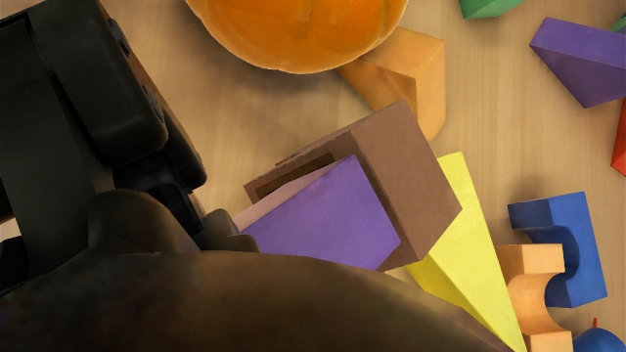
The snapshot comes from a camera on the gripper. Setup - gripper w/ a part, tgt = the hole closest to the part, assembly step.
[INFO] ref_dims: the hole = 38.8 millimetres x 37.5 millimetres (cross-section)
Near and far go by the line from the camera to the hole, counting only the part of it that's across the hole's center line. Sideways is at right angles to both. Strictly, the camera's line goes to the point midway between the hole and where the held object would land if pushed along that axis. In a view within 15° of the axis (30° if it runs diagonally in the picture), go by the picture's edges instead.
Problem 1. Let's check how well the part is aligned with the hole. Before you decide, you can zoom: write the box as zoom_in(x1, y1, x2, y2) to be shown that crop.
zoom_in(150, 0, 500, 350)
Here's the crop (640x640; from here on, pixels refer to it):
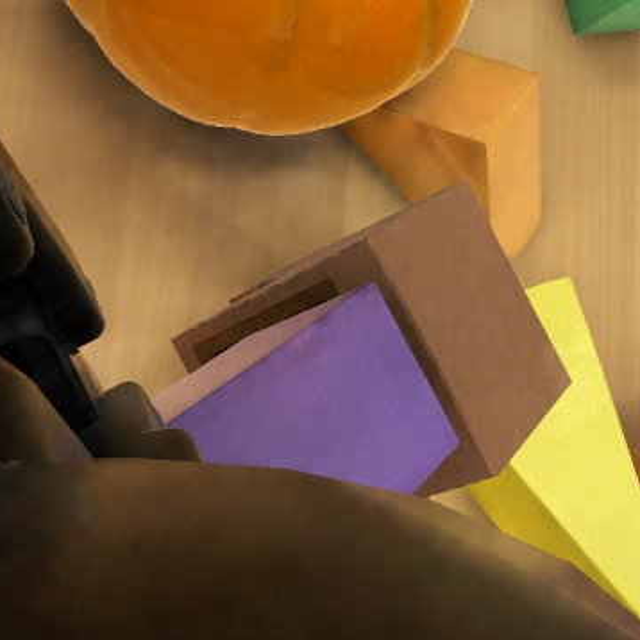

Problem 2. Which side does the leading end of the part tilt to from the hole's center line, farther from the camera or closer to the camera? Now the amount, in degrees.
closer, 4°

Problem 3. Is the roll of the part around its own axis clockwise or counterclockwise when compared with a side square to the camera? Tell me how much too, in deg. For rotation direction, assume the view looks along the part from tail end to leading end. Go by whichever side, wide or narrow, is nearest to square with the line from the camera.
clockwise, 15°

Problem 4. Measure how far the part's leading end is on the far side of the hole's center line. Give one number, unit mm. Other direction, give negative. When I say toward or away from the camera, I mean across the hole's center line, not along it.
-24.6

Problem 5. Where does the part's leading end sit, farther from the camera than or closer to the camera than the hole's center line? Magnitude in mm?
closer, 24.6 mm

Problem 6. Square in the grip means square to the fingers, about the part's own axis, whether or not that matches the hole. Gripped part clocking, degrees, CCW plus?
+2°

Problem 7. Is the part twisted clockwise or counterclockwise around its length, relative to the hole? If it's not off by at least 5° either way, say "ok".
ok
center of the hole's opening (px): [302, 398]
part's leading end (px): [349, 386]
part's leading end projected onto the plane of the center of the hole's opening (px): [381, 360]
